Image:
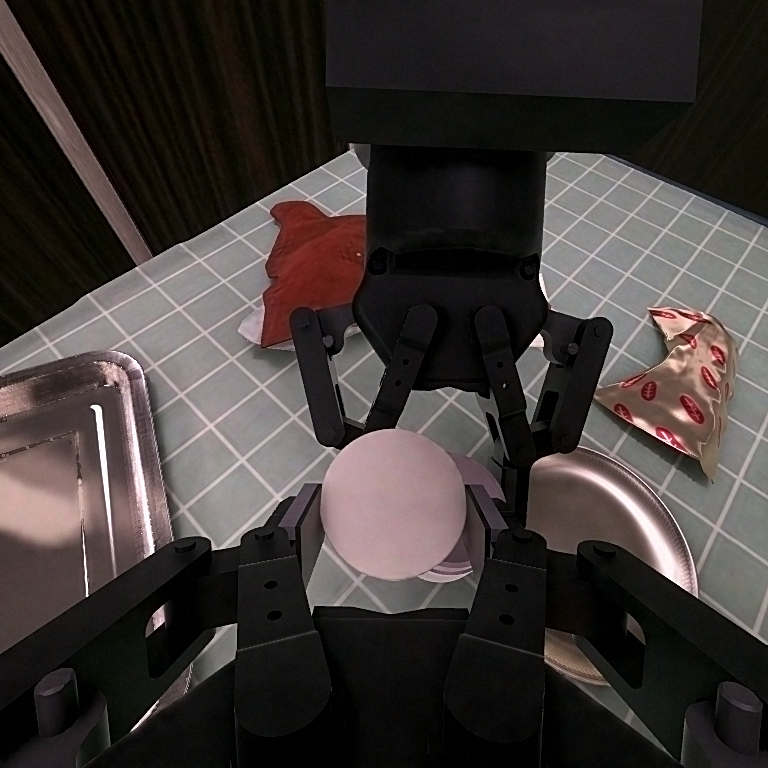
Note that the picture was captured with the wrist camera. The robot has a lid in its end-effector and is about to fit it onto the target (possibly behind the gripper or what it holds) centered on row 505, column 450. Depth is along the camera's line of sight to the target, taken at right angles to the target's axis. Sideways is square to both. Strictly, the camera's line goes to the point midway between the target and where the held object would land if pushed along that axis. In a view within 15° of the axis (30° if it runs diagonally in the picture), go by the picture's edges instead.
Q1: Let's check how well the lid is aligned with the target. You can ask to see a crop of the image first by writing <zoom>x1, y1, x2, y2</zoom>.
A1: <zoom>160, 260, 590, 690</zoom>
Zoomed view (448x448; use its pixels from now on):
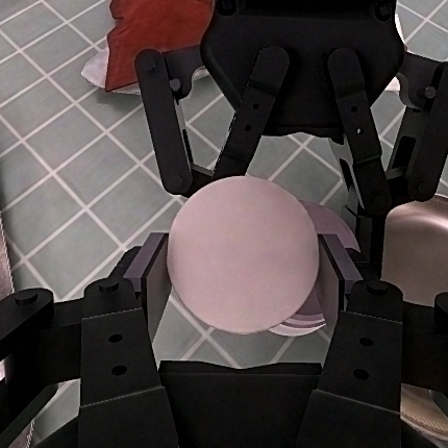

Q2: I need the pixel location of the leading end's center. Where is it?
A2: (242, 254)

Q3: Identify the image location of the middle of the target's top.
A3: (302, 255)

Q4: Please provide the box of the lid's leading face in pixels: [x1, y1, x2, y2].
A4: [171, 185, 315, 334]

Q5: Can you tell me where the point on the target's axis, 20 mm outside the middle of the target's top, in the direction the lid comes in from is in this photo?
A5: (312, 240)

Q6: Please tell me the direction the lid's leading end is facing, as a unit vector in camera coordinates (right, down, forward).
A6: [0.03, 0.45, 0.89]

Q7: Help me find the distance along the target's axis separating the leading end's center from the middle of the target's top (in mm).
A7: 4.3 mm

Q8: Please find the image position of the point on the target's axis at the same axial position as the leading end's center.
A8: (304, 252)

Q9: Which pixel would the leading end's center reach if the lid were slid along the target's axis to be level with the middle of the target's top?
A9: (242, 257)

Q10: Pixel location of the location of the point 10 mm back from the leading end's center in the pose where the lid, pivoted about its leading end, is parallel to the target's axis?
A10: (244, 246)

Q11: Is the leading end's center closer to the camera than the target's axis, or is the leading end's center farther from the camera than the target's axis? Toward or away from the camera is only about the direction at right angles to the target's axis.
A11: closer

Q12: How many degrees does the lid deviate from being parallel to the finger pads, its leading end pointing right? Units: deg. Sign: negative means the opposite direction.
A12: 0

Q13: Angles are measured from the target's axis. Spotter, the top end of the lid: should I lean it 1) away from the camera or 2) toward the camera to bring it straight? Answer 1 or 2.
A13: 1

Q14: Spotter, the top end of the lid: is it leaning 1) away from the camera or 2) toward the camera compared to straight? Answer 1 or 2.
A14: 2

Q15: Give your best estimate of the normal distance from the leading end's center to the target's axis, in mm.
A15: 22.7 mm
